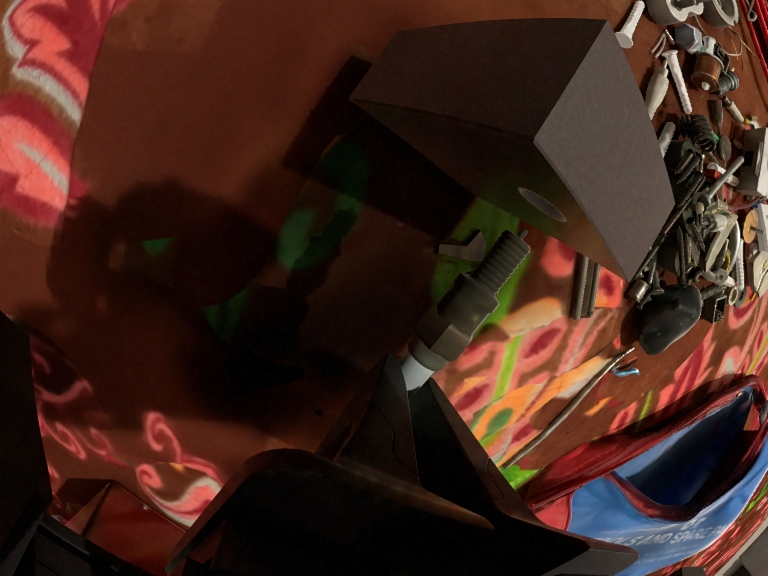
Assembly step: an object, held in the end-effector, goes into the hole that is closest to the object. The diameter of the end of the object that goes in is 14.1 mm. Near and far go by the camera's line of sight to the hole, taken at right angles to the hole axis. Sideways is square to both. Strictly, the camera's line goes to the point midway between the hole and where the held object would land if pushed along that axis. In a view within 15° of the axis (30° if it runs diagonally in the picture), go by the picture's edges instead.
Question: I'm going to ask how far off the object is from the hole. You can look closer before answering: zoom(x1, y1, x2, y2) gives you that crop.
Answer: zoom(350, 160, 660, 470)
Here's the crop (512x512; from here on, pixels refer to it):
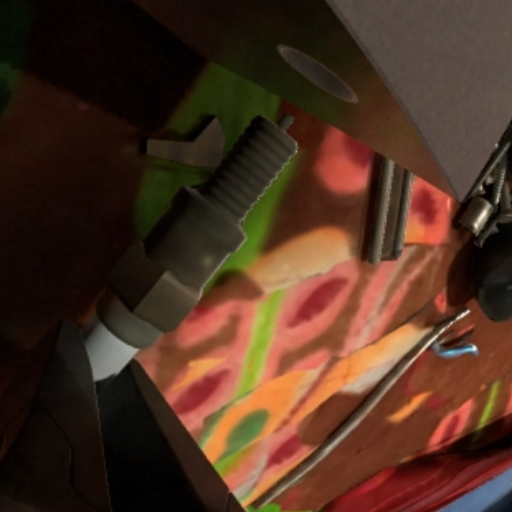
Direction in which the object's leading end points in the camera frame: [0.58, -0.78, -0.22]
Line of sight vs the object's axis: 83°
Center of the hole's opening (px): [317, 74]
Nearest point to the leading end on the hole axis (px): [288, 118]
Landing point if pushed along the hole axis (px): [319, 69]
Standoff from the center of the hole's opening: 9.4 mm
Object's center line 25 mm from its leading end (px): [198, 233]
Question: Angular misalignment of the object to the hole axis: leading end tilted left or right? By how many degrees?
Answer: 3° right
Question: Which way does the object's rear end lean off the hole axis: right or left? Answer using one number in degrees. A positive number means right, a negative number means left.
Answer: -3
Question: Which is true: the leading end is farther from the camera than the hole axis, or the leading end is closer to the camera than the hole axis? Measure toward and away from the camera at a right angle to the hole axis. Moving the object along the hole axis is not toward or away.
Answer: Closer
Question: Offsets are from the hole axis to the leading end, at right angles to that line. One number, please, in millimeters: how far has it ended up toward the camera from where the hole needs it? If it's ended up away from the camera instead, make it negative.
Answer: +4.5 mm
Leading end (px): [289, 115]
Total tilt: 3°
